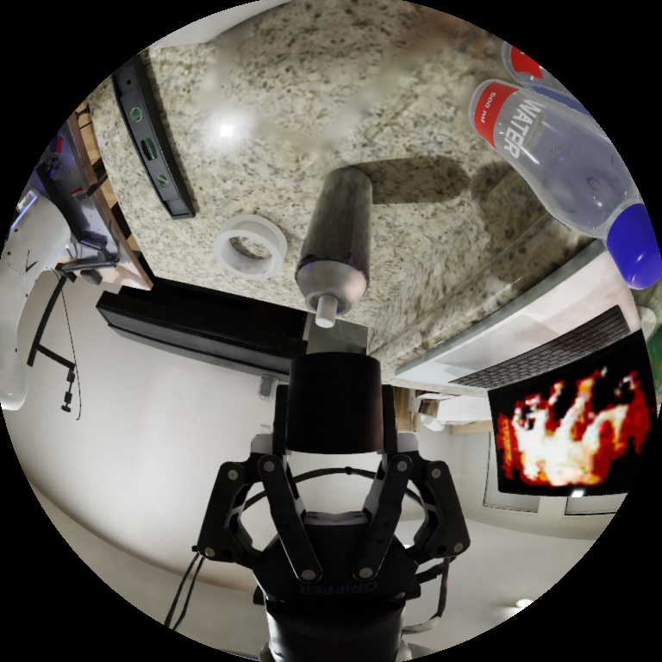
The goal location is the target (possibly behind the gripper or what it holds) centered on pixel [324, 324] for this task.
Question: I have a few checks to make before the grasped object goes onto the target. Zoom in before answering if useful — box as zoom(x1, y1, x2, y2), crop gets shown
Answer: zoom(250, 290, 400, 440)
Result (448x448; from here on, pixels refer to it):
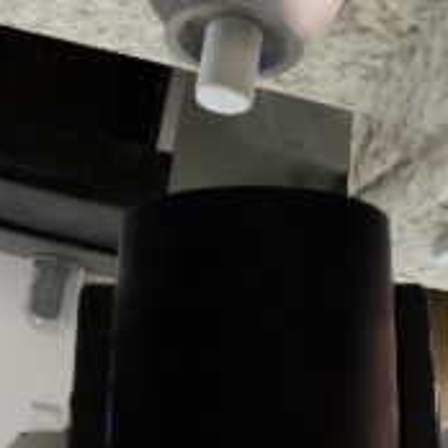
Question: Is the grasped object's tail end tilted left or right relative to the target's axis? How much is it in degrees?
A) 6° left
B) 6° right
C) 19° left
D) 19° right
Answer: B
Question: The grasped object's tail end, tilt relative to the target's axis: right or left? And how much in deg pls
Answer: right, 6°
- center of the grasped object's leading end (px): (254, 229)
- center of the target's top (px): (223, 103)
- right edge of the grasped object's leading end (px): (385, 232)
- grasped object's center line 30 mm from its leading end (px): (253, 387)
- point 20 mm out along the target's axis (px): (208, 195)
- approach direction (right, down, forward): [0.13, -0.90, 0.42]
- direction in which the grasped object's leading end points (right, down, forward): [0.02, -0.91, 0.42]
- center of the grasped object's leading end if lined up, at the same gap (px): (204, 221)
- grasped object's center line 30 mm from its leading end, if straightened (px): (234, 386)
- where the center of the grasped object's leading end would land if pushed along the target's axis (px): (269, 111)
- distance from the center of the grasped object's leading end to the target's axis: 10 mm
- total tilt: 6°
